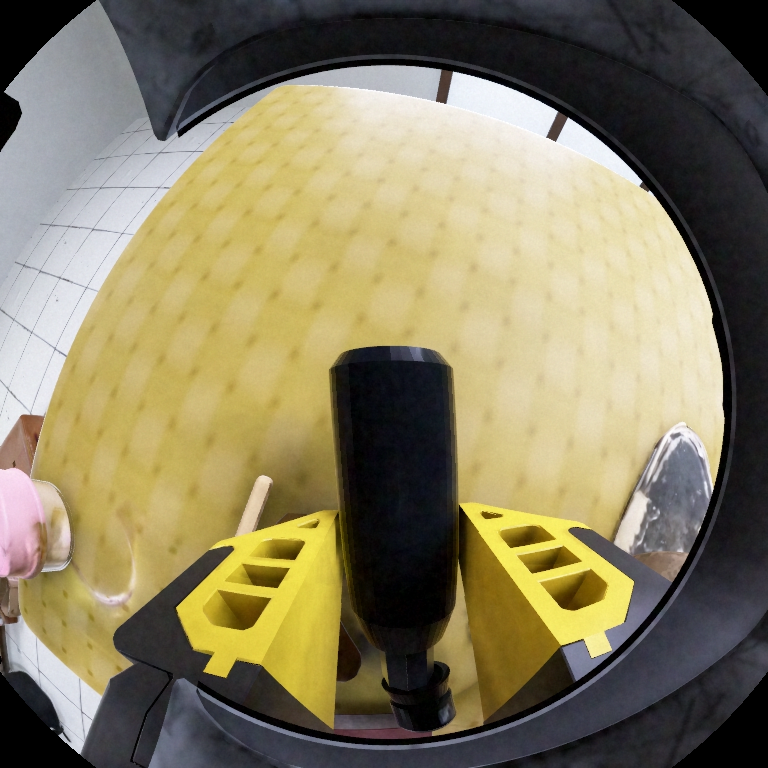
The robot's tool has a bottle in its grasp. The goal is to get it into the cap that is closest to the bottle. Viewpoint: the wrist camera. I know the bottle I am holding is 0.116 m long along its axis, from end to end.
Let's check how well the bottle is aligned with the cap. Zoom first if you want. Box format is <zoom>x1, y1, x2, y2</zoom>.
<zoom>270, 530, 500, 760</zoom>
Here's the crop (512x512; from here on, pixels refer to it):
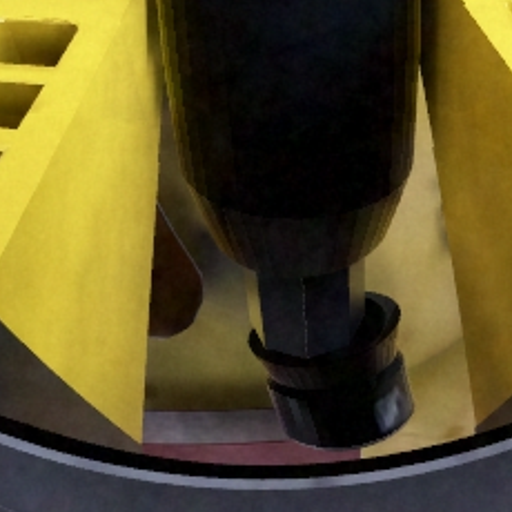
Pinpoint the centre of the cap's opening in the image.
(324, 327)
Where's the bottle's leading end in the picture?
(307, 319)
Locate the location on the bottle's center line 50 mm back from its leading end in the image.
(297, 87)
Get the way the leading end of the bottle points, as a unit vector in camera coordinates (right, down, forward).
[0.06, 1.00, -0.03]
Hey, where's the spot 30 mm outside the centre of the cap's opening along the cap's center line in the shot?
(290, 189)
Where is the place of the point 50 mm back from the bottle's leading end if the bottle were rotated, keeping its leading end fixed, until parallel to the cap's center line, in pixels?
(244, 63)
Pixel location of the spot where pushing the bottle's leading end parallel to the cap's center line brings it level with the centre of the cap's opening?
(311, 335)
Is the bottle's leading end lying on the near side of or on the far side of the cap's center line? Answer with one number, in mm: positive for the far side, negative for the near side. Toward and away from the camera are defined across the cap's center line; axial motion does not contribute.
-1.5
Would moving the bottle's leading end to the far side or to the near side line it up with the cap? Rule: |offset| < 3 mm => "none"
none
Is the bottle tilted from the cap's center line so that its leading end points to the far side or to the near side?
Far side
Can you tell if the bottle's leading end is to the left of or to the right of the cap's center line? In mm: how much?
Left, 2.5 mm
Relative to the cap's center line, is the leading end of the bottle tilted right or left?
Left
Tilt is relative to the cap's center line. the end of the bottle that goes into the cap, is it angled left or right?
left
